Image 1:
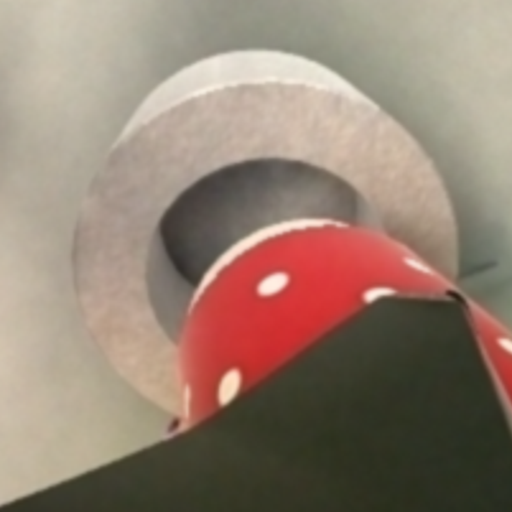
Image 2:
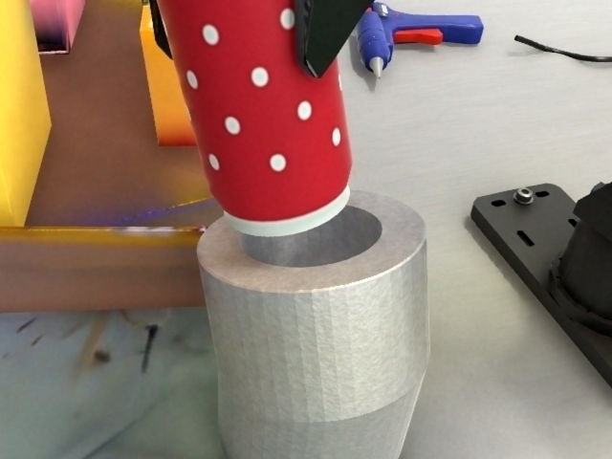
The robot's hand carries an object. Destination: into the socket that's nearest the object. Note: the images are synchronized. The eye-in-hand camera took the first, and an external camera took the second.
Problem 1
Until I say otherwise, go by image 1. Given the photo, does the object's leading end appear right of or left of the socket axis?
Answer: Right
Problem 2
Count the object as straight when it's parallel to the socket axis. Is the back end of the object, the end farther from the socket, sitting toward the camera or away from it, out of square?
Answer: Toward the camera
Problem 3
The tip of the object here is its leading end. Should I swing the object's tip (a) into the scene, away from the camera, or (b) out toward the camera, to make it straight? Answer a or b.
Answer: b
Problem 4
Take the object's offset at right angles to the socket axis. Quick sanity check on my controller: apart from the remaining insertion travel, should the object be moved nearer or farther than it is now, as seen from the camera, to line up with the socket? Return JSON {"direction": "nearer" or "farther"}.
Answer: {"direction": "nearer"}
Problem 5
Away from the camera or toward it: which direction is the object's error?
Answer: Away from the camera.
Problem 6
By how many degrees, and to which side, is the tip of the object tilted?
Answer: 7° to the left
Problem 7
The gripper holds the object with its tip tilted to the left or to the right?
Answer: The tip is tilted to the left.
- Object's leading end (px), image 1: (303, 331)
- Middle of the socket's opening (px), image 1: (270, 279)
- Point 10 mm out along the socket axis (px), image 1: (273, 298)
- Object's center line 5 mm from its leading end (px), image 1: (309, 341)
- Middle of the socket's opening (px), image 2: (310, 232)
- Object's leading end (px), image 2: (286, 200)
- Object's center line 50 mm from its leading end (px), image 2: (262, 84)
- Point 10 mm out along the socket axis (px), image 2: (308, 210)
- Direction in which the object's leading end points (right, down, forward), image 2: [0.17, 0.83, 0.53]
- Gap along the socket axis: 14.0 mm
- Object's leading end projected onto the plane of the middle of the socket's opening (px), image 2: (290, 231)
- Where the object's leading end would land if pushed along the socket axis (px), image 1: (295, 301)
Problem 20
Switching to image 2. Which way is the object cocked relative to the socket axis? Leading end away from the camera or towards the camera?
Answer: Away
